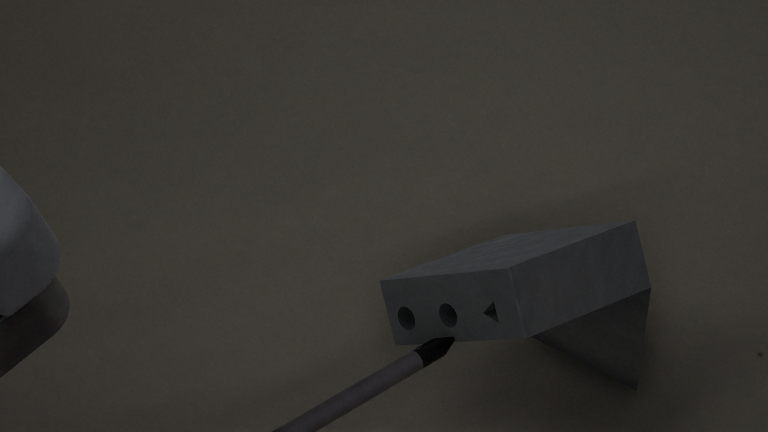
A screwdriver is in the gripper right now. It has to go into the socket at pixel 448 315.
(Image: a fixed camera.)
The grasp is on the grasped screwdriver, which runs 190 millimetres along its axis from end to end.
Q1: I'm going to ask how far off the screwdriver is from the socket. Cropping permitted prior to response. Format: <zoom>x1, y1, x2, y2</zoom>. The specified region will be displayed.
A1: <zoom>360, 242, 550, 432</zoom>
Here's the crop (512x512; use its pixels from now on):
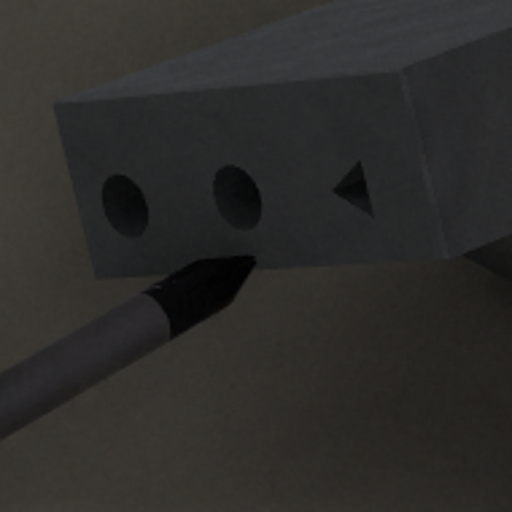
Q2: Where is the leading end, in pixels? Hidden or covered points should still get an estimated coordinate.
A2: (252, 259)
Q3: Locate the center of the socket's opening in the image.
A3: (237, 198)
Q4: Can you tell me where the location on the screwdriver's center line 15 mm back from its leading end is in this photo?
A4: (121, 335)
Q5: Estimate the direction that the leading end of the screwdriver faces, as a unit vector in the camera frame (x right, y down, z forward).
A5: [0.75, -0.39, 0.53]
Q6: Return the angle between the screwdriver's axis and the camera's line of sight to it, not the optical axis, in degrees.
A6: 58
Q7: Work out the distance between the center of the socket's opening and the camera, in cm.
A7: 48.2 cm
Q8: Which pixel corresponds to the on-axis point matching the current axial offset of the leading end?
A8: (222, 203)
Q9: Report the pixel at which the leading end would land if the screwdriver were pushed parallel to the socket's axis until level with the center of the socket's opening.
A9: (267, 253)
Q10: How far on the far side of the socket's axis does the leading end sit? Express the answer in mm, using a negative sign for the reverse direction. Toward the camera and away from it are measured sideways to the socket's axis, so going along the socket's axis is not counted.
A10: -1.0
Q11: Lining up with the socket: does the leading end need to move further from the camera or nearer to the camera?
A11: further
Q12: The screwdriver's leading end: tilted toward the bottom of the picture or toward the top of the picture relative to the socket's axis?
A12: up
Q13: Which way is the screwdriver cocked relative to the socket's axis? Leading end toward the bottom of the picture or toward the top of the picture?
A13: up
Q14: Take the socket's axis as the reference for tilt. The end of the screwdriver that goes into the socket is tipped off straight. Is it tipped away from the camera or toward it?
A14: toward
